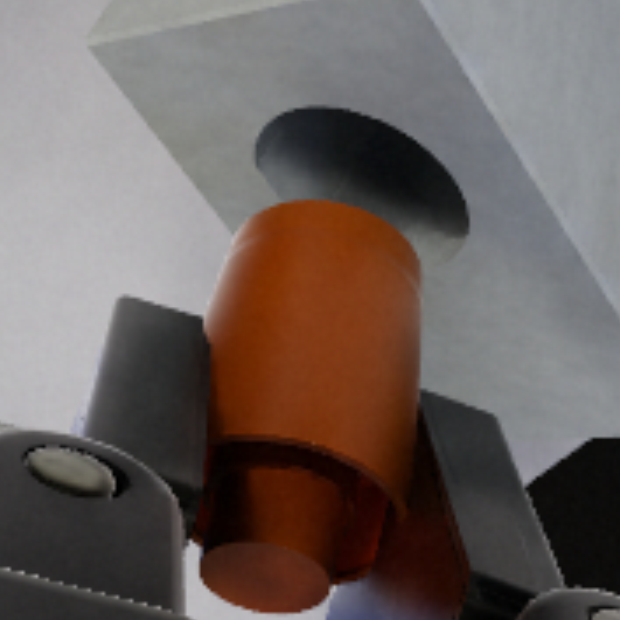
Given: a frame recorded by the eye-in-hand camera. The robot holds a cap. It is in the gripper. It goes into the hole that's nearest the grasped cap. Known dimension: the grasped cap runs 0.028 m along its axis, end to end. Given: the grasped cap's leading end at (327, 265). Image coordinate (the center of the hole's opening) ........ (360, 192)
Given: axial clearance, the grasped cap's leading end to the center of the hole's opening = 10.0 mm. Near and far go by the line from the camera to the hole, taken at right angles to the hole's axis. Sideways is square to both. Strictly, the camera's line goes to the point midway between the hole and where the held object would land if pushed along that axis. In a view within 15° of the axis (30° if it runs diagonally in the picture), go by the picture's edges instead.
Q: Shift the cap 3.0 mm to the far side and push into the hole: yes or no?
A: No. Swing the cap's tail end 13 degrees left and 7 degrees to the far side, pivoting on its leading end. Then make that move, and slide it straight in.
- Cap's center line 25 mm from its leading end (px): (272, 538)
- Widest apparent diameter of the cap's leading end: 198 px
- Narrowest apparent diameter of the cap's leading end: 127 px
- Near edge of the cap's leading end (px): (356, 204)
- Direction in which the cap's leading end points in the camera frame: [0.09, -0.77, 0.63]
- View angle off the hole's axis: 53 degrees
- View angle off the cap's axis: 50 degrees
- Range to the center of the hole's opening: 16.0 cm
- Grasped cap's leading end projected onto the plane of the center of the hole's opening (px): (375, 174)
